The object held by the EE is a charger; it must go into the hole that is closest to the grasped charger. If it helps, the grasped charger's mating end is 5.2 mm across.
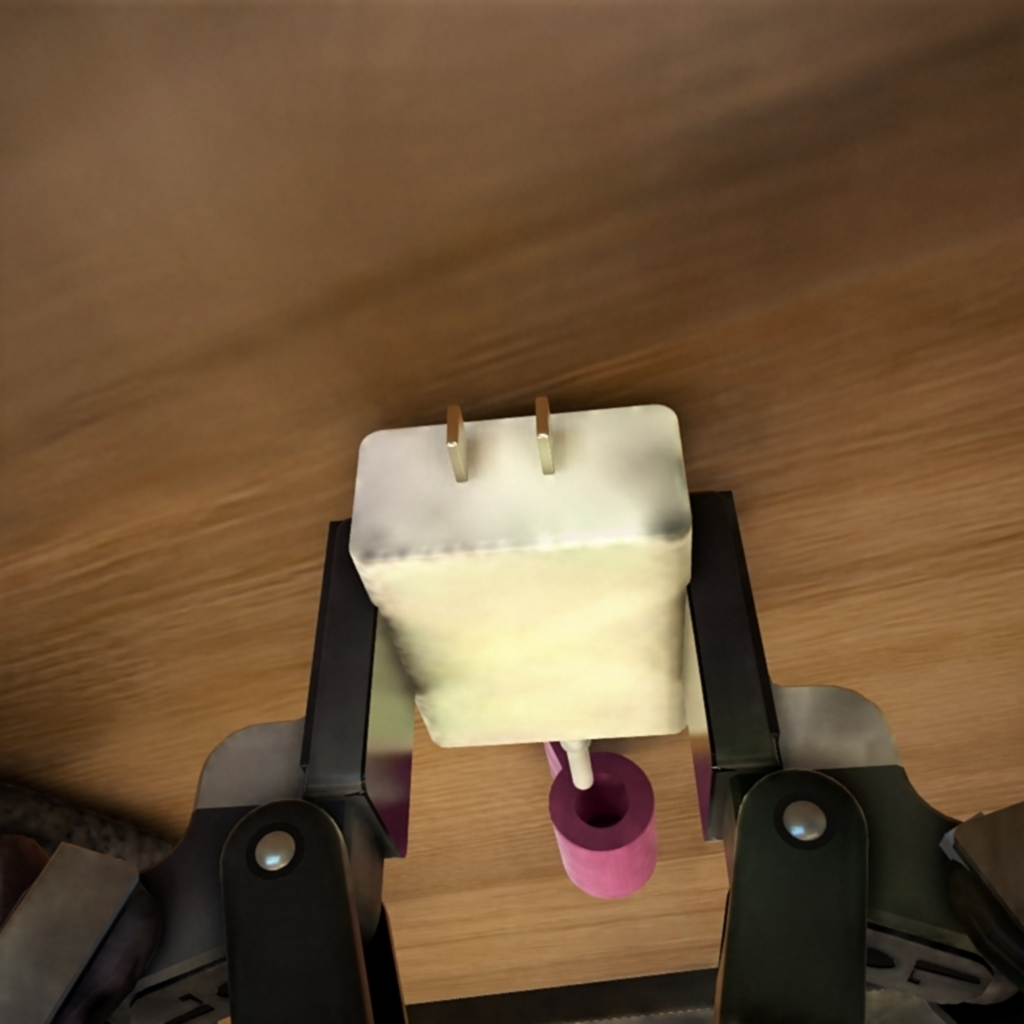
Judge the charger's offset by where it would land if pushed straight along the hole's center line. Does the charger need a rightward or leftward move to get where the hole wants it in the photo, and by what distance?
Rightward, 2.5 mm
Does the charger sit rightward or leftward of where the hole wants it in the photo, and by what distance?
Leftward, 2.5 mm
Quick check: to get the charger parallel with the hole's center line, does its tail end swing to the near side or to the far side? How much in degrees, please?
0°
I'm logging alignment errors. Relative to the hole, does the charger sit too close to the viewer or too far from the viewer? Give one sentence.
It sits too far from the viewer.
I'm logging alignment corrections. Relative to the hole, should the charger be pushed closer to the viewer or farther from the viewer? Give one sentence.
It should be pushed closer to the viewer.
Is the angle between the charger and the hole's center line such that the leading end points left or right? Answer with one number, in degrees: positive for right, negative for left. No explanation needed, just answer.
0
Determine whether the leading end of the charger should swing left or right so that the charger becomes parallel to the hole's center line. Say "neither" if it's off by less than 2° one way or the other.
neither
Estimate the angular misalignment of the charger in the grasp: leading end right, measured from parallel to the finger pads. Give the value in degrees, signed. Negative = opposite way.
0
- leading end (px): (583, 779)
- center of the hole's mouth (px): (601, 799)
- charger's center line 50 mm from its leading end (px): (557, 638)
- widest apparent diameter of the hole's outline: 57 px
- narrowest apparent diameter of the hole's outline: 54 px
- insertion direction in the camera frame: [0.13, 0.61, 0.78]
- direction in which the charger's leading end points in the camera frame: [0.13, 0.61, 0.79]
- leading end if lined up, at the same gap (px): (599, 789)
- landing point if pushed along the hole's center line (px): (585, 790)
